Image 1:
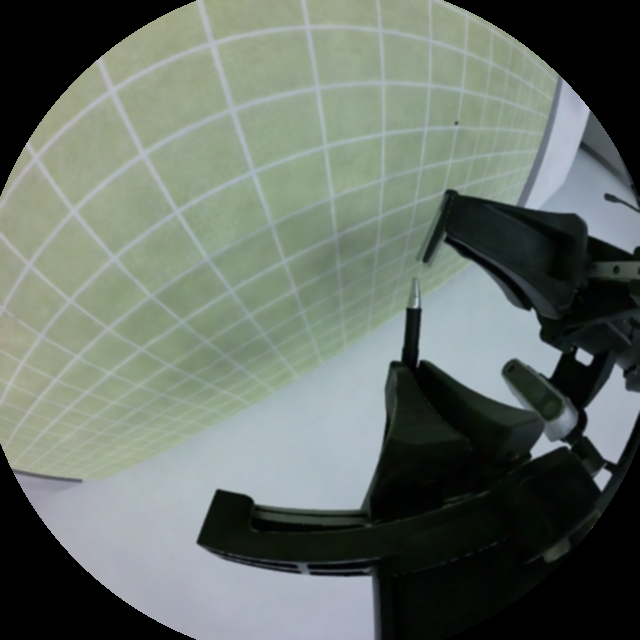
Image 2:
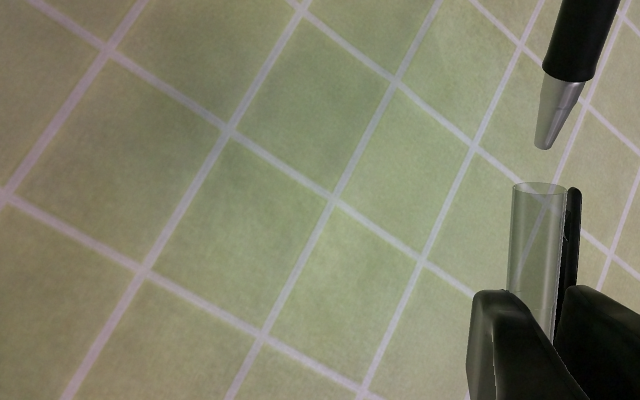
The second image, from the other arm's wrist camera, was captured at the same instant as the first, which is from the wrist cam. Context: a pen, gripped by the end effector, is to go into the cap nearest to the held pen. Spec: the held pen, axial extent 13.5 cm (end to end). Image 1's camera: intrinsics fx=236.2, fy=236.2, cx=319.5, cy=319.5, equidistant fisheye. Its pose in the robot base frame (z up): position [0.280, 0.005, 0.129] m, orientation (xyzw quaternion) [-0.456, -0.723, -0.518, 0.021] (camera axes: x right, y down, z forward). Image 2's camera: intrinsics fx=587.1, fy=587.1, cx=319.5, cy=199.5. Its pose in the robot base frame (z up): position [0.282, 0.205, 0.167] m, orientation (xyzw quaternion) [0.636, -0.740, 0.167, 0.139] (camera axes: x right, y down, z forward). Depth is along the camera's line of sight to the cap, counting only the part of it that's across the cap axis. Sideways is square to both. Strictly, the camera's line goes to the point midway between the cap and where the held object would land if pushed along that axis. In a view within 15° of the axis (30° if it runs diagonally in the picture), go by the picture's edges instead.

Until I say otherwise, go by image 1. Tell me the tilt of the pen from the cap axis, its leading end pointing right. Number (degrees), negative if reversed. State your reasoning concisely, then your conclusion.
Leading end at (415, 277)
30 mm back along its center line: (411, 335)
If it were straight, that would be at (388, 328)
The difference has a component of 23.8 px right
At about 1.89 px/mm, that's 23.8 / 1.89 = 12.6 mm
Its rear end leans asin(12.6 / 30) = 25° that way, so its leading end points left
=> -25

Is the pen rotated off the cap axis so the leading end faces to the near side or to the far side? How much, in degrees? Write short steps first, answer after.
If it were straight, the pen would be seen about 87° from end-on
It's seen about 87° from end-on
Its rear end leans 87 - 87 = 0°
=> 0°
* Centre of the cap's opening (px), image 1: (422, 264)
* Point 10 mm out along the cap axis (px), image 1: (414, 281)
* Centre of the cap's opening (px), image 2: (539, 188)
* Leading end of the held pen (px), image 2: (542, 145)
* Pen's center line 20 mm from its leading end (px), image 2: (576, 45)
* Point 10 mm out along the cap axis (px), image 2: (543, 135)
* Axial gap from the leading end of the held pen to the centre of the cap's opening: 8.0 mm
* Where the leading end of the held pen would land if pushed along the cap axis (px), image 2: (538, 187)
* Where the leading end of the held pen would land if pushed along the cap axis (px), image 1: (421, 263)

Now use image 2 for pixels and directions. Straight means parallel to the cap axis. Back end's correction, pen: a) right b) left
b

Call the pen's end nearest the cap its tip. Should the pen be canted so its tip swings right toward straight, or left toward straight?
Right
